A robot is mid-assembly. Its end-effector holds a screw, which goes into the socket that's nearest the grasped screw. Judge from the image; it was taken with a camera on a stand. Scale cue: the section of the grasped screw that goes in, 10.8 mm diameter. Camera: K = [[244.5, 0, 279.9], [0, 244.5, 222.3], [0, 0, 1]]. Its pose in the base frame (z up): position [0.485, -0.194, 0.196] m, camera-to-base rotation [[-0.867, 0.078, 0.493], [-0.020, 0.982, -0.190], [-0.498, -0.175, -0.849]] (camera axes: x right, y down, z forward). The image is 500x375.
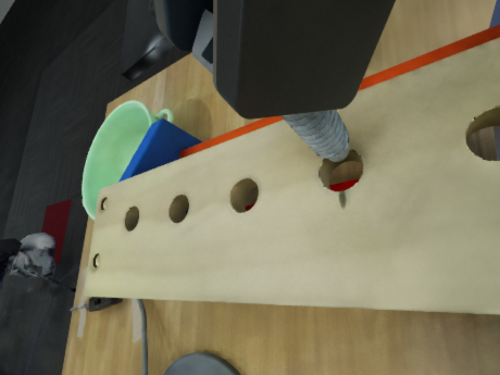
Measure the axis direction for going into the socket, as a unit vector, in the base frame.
[0.00, 0.00, -1.00]

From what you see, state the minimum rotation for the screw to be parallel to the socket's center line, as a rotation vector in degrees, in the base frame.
[2, 0, 0]

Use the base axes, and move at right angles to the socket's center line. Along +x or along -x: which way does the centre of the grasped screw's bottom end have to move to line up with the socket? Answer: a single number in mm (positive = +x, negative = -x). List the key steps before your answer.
Move right ≈ -0.3 mm, along [-1.00, -0.02, 0.00]
Move toward the bottom of the picture ≈ 5.5 mm, along [-0.02, 1.00, 0.00]
x: -0.3 × -1.0 + 5.5 × -0.02 = 0.2 mm
Answer: 0.2

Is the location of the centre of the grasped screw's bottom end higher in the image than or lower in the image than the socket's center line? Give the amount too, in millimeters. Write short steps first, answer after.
Leading end at (338, 151), socket at (340, 169)
Gap along the axis ≈ 1.9 mm
Pushed straight in, it lands at (340, 154)
Its miss has a component of 15.4 px toward the top of the picture
Scale that way ≈ 2.82 px/mm
Offset = 15.4 / 2.82 = 5.5 mm
Answer: higher, 5.5 mm

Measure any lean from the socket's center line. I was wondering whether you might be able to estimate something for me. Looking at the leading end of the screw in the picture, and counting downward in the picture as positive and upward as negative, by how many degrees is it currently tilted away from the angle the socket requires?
-2°

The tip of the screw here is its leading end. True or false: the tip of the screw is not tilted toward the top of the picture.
False

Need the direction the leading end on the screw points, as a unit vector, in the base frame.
[0.01, -0.03, -1.00]

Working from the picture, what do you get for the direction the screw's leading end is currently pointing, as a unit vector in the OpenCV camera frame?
[0.49, 0.14, 0.86]

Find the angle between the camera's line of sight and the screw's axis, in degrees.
29°

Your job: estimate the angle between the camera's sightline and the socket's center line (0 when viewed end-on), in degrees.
27°

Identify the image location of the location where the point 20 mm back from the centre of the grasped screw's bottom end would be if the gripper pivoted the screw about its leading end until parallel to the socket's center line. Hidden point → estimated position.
(315, 118)

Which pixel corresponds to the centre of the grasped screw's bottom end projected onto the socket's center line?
(338, 167)

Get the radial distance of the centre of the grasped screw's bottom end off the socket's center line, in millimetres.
5.5 mm
